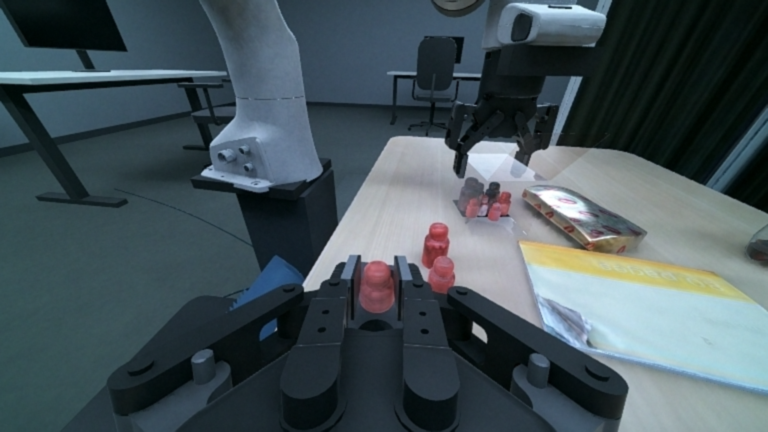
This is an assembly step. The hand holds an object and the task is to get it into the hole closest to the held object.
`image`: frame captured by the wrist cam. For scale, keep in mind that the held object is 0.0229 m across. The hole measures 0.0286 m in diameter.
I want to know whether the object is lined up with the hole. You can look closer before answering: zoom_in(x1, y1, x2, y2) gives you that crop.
zoom_in(320, 250, 460, 390)
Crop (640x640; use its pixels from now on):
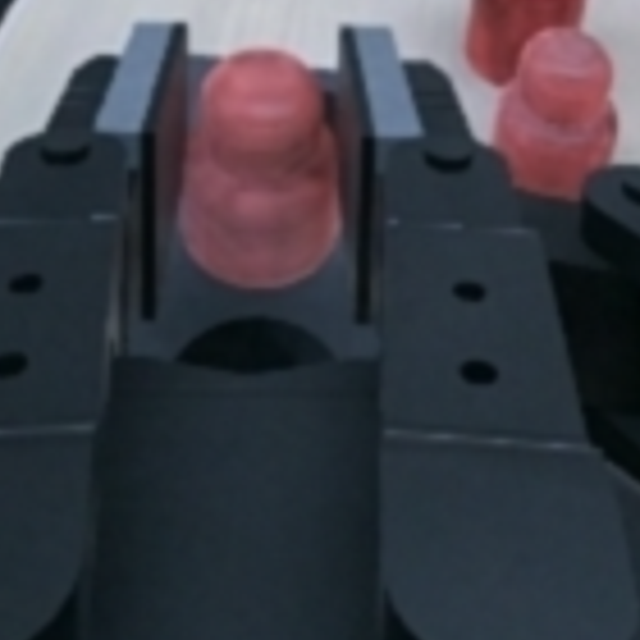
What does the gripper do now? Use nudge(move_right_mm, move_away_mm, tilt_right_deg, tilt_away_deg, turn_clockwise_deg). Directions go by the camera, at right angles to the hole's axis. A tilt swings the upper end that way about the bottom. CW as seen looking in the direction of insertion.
nudge(-0.4, -10.7, 0, 3, 0)
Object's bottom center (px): [260, 220]
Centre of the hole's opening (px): [255, 400]
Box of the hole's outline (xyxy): [159, 317, 350, 497]
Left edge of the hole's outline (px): [159, 401]
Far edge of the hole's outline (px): [256, 316]
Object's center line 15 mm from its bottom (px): [261, 151]
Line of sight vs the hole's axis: 32.3°
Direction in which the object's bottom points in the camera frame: [-0.02, 0.82, 0.57]
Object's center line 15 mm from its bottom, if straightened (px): [261, 146]
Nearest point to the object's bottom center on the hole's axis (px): [256, 283]
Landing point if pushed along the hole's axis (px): [258, 336]
